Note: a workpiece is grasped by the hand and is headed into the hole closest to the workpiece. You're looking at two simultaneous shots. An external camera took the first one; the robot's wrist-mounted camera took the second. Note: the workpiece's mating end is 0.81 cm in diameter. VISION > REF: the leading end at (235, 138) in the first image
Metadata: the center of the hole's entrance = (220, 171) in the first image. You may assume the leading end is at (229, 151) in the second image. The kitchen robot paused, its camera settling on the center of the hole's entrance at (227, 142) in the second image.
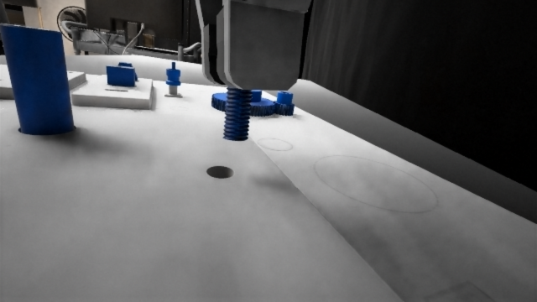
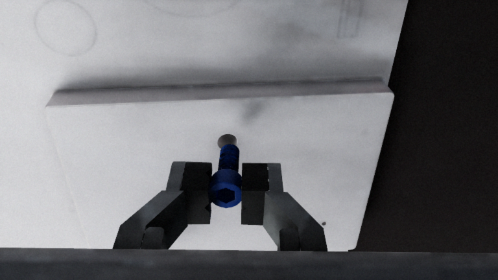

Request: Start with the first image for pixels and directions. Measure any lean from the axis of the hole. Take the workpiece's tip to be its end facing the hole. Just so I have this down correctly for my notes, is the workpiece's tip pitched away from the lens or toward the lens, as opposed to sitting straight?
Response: Toward
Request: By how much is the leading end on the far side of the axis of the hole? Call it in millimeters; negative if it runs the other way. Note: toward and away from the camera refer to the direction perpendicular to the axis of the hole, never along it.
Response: 0.8
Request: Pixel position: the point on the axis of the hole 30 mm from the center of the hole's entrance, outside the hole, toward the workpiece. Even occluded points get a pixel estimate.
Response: (228, 80)
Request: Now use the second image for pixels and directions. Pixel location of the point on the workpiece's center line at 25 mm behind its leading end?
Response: (226, 189)
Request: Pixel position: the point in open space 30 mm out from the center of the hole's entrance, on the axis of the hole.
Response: (232, 186)
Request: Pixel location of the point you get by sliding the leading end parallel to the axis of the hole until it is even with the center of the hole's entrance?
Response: (228, 135)
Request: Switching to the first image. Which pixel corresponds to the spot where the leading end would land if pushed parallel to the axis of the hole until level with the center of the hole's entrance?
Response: (232, 171)
